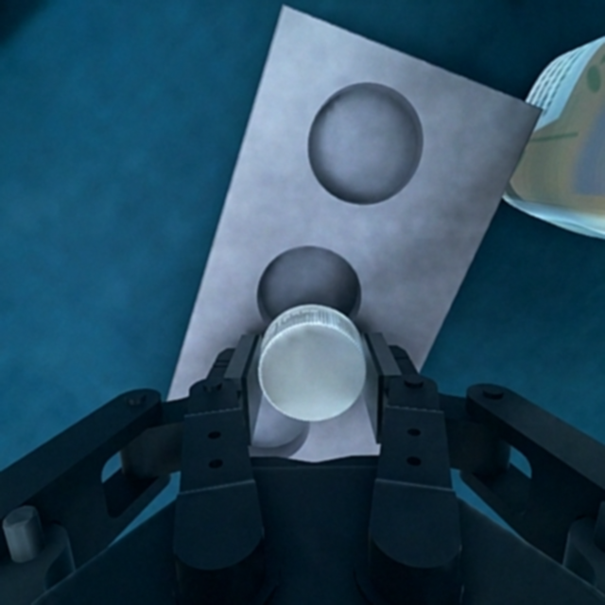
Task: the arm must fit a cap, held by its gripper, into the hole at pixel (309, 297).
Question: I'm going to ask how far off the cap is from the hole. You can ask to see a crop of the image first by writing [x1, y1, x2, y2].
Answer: [170, 110, 500, 440]
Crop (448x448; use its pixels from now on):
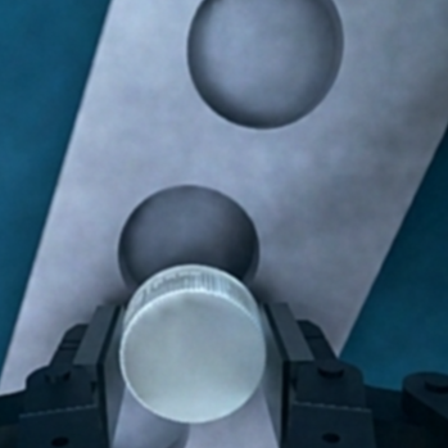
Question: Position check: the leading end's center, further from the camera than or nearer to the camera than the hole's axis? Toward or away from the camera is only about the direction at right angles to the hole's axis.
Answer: further
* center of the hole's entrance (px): [188, 255]
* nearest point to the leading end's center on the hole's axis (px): [188, 260]
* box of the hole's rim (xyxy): [117, 185, 259, 320]
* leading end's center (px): [192, 330]
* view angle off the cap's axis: 22.7°
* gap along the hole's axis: 4.9 mm
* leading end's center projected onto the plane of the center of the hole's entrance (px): [192, 323]
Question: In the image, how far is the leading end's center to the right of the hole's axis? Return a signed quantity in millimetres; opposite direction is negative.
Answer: 0.2
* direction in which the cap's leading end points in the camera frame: [0.02, -0.28, 0.96]
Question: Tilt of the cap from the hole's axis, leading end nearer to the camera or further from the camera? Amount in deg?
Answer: further, 0.8°
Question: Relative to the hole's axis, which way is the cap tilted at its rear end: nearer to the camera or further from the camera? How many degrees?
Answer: nearer, 0.8°
